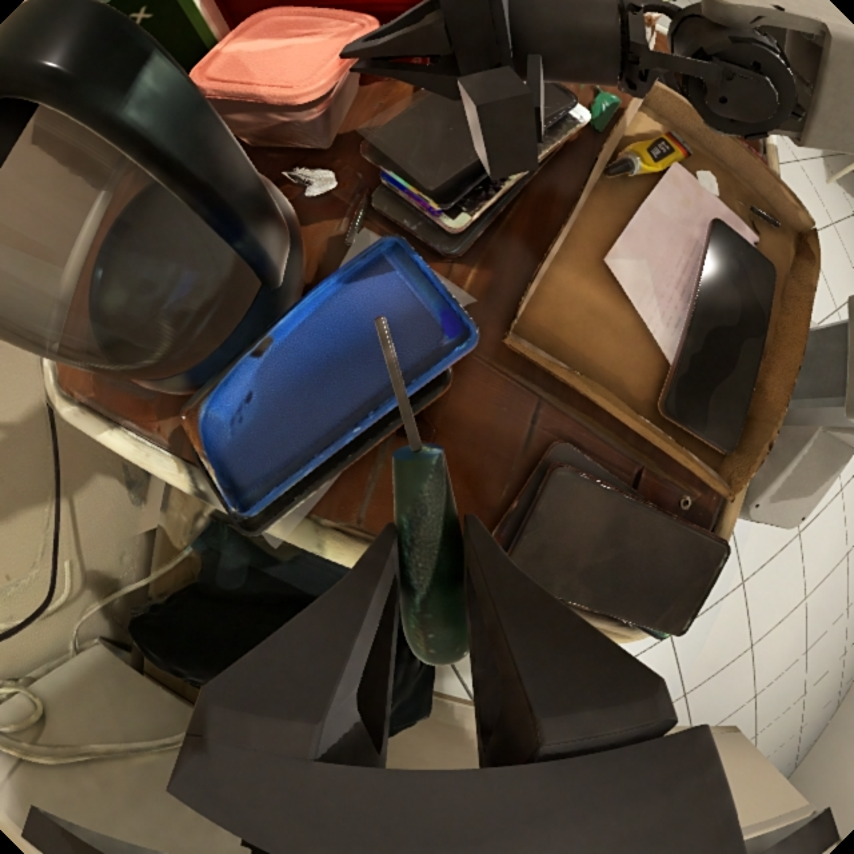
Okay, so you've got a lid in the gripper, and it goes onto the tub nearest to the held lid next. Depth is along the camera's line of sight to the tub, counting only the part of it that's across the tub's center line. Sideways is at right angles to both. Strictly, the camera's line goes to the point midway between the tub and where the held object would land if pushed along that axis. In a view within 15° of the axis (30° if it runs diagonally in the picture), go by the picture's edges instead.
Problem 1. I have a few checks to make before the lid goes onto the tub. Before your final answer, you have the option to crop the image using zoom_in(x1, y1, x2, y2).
zoom_in(140, 0, 450, 310)
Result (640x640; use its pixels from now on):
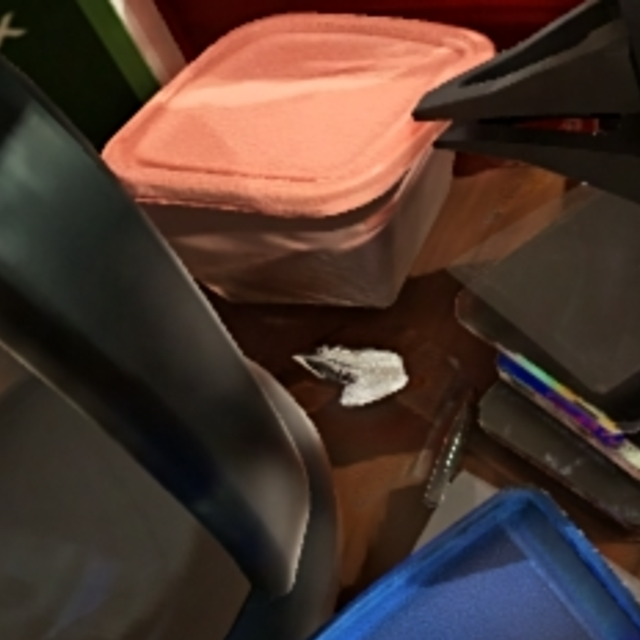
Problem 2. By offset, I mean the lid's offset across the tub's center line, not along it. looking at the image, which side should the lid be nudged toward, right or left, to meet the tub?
left
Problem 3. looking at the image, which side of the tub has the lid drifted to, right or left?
right
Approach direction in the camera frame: [0.02, -0.01, 1.00]
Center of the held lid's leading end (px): [297, 107]
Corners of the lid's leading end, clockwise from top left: [77, 198], [256, 27], [522, 52], [357, 228]
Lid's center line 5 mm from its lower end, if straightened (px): [292, 97]
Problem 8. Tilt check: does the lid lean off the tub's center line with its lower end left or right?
Left
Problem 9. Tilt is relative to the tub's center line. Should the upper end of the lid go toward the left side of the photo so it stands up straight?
Yes
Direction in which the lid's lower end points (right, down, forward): [-0.07, 0.04, 1.00]
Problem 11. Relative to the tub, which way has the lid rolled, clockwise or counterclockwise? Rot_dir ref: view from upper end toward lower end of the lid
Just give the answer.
Clockwise
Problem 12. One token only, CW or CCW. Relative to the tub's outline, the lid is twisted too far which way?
CW
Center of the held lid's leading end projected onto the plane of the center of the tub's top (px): [306, 127]
